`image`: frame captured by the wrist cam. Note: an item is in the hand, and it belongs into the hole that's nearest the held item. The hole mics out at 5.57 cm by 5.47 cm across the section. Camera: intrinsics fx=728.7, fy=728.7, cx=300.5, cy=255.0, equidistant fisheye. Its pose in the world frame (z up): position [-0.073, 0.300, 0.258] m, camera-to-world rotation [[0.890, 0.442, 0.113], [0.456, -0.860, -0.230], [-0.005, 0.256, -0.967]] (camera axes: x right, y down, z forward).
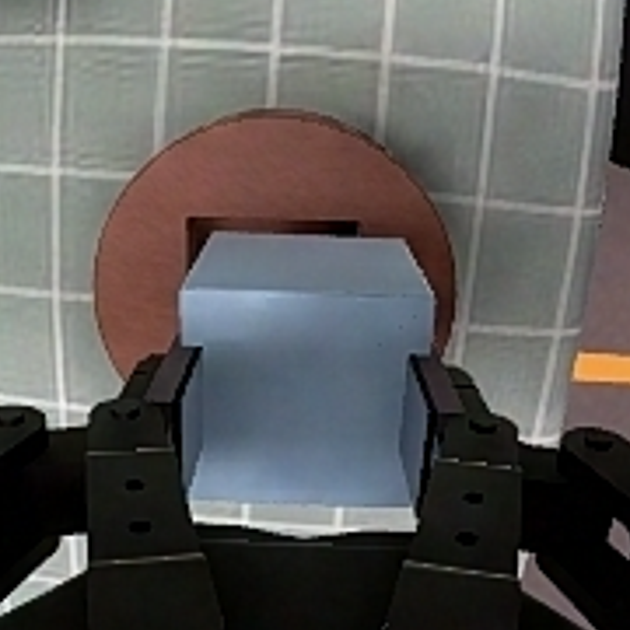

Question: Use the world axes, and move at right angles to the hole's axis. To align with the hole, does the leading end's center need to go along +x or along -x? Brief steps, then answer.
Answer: Move right ≈ -9.7 mm, along [0.92, 0.39, 0.00]
Move farther from the camera ≈ 5.8 mm, along [0.39, -0.92, 0.00]
x: -9.7 × 0.92 + 5.8 × 0.39 = -6.7 mm
=> -x
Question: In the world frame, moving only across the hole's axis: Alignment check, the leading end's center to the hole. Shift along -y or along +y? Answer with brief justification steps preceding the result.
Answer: Move right ≈ -9.7 mm, along [0.92, 0.39, 0.00]
Move farther from the camera ≈ 5.8 mm, along [0.39, -0.92, 0.00]
y: -9.7 × 0.39 + 5.8 × -0.92 = -9.1 mm
=> -y
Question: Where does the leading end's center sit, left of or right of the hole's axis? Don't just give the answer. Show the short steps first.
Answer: Leading end at (304, 324), hole at (273, 301)
Gap along the axis ≈ 34.7 mm
Pushed straight in, it lands at (304, 286)
Its miss has a component of 30.3 px right
Scale that way ≈ 3.11 px/mm
Offset = 30.3 / 3.11 = 9.7 mm
=> right
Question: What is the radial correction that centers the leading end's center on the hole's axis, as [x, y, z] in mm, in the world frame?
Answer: [-6.7, -9.2, 0.0]
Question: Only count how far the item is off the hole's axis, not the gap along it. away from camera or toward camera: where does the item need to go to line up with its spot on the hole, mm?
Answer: away from camera, 5.8 mm
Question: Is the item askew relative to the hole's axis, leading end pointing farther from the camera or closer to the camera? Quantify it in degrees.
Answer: 0 degrees
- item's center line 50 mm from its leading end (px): (303, 404)
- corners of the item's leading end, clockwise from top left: (211, 230), (404, 238), (390, 409), (211, 402)
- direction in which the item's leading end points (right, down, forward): [0.01, -0.25, 0.97]
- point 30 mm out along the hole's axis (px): (268, 335)
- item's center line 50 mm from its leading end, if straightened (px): (304, 405)
